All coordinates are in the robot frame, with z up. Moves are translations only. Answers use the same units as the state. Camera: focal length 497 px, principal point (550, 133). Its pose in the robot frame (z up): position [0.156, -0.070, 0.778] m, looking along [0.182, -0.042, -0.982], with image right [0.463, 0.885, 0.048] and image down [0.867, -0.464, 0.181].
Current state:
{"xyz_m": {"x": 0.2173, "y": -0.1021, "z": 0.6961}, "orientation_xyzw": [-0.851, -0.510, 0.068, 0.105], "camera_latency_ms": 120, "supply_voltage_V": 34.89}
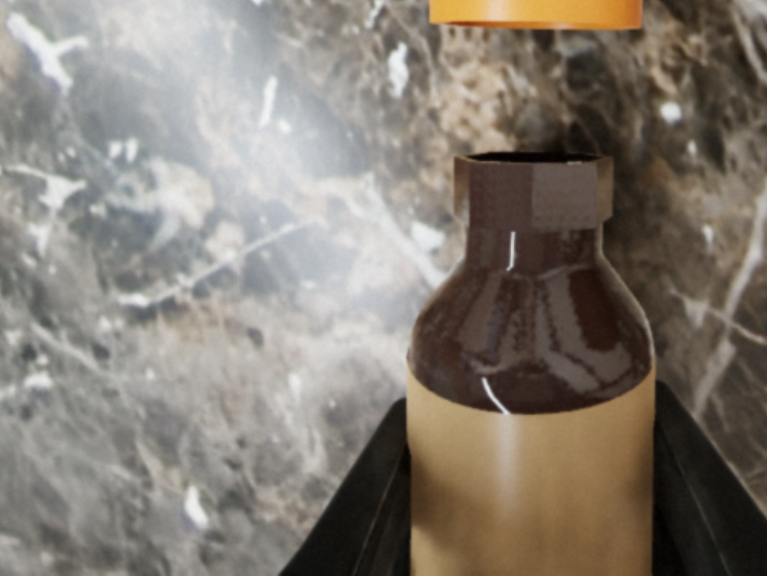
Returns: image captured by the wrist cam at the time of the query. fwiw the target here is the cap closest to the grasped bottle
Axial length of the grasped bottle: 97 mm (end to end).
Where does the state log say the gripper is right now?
{"x": 0.2173, "y": -0.1021, "z": 0.6961}
